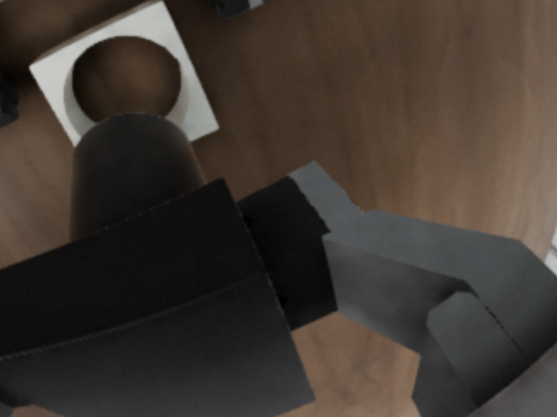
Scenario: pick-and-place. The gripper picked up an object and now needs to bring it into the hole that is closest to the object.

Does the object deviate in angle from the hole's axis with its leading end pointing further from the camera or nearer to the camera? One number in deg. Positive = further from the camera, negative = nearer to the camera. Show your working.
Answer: Leading end at (133, 165)
50 mm back along its center line: (158, 315)
If it were straight, that would be at (138, 294)
The difference has a component of 24.1 px further from the camera
At about 3.31 px/mm, that's 24.1 / 3.31 = 7.3 mm
Its rear end leans asin(7.3 / 50) = 8° that way, so its leading end points nearer to the camera
Answer: -8

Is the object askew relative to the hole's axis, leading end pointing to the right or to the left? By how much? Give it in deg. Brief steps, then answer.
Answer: Leading end at (133, 165)
50 mm back along its center line: (158, 315)
If it were straight, that would be at (138, 294)
The difference has a component of 21.2 px to the right
At about 5.27 px/mm, that's 21.2 / 5.27 = 4.0 mm
Its rear end leans asin(4.0 / 50) = 5° that way, so its leading end points to the left
Answer: Left, 5 degrees

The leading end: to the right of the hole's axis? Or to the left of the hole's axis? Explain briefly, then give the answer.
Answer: Leading end at (133, 165), hole at (126, 98)
Gap along the axis ≈ 19.2 mm
Pushed straight in, it lands at (132, 138)
Its miss has a component of 4.6 px to the right
Scale that way ≈ 3.03 px/mm
Offset = 4.6 / 3.03 = 1.5 mm
Answer: Right

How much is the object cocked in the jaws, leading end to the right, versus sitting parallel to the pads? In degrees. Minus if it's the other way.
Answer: 0

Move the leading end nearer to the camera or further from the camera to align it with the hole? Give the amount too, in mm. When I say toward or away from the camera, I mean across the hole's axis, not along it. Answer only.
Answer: Nearer, 14.3 mm

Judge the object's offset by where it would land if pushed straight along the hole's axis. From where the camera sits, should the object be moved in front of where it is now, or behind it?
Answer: in front

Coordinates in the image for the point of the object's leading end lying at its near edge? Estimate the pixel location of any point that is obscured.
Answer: (132, 111)

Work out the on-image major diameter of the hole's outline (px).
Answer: 125 px

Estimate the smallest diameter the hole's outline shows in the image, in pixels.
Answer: 118 px

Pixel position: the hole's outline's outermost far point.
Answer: (128, 155)
